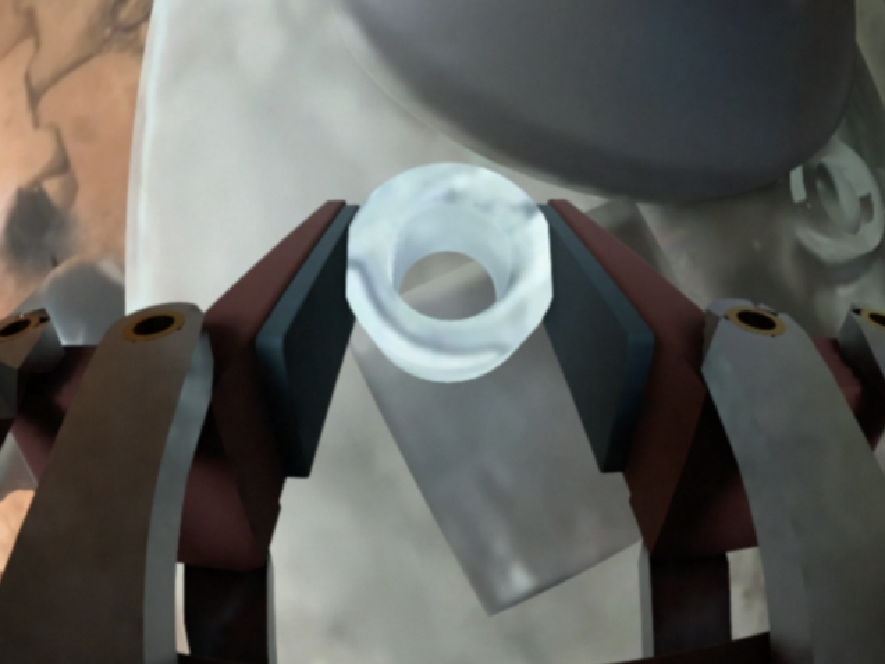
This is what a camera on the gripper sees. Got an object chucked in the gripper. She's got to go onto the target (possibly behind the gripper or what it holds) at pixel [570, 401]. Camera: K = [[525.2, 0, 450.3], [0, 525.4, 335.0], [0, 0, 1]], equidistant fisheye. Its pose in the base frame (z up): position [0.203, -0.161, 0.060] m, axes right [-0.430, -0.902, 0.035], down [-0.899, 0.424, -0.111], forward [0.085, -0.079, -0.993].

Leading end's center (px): (447, 297)
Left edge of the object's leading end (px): (363, 297)
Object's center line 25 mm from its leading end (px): (449, 262)
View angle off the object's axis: 14°
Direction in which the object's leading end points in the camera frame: [-0.02, 0.17, 0.98]
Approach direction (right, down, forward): [-0.04, 0.11, 0.99]
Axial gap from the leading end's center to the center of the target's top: 10 mm
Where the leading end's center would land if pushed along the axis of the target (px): (446, 304)
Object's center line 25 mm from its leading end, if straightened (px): (451, 271)
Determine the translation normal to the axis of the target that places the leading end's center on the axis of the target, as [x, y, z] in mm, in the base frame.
[-34.5, -17.3, 0.0]
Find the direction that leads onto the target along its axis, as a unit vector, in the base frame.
[0.00, 0.00, -1.00]
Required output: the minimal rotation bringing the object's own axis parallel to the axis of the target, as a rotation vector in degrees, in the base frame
[-1, -4, 0]
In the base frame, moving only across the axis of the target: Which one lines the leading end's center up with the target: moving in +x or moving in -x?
-x
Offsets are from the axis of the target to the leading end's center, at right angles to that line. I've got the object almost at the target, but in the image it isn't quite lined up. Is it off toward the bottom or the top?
top
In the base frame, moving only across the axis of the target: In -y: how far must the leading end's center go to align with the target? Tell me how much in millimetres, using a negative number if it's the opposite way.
17
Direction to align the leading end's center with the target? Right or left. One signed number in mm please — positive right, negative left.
30
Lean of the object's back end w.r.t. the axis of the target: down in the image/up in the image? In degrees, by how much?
Up, 4°
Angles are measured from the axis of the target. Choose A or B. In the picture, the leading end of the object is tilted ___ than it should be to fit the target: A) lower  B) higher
A
